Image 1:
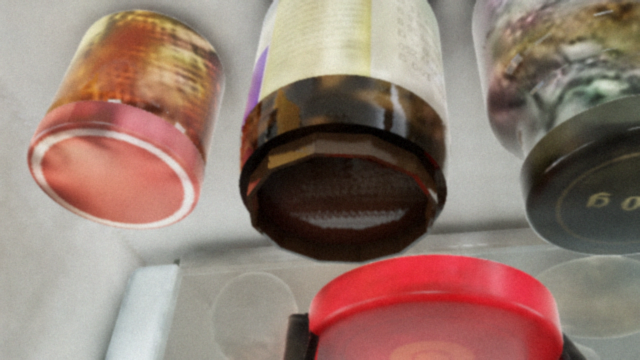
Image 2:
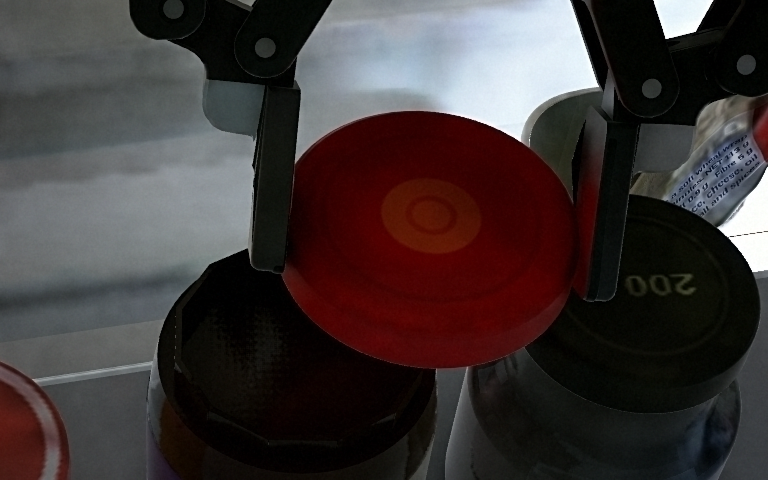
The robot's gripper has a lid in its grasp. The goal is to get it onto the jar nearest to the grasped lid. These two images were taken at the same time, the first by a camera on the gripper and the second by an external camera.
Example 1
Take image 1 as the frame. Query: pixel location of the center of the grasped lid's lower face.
(429, 319)

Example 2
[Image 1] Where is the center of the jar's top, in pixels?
(340, 215)

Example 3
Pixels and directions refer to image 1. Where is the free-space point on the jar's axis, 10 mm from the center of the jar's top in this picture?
(339, 243)

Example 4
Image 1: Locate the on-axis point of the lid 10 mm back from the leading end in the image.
(431, 355)

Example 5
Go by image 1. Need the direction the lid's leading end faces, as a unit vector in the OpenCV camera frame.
[0.06, -0.77, 0.64]

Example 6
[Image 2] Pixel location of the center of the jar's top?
(299, 336)

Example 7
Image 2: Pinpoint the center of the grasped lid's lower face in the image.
(425, 249)

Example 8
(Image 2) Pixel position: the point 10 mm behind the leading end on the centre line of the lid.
(430, 218)

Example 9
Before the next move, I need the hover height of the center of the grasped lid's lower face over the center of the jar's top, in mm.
32 mm

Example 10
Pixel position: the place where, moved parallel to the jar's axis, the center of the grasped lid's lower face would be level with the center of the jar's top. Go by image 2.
(407, 340)

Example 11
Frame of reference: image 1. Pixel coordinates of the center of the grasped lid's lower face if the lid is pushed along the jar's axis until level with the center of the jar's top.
(422, 219)

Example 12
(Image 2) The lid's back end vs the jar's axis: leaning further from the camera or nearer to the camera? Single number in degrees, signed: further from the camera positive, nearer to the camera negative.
1

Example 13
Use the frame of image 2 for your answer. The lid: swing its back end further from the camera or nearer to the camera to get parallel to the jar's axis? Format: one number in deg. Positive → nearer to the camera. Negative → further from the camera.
1

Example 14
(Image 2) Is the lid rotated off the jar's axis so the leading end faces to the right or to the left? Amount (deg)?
0°

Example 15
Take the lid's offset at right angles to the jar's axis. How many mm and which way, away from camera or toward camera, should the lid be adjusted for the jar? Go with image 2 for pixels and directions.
4 mm toward the camera.

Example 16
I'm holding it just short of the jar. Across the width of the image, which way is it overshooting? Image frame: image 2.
To the right.

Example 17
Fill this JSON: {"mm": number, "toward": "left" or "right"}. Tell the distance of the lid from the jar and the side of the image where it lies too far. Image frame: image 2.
{"mm": 24, "toward": "right"}
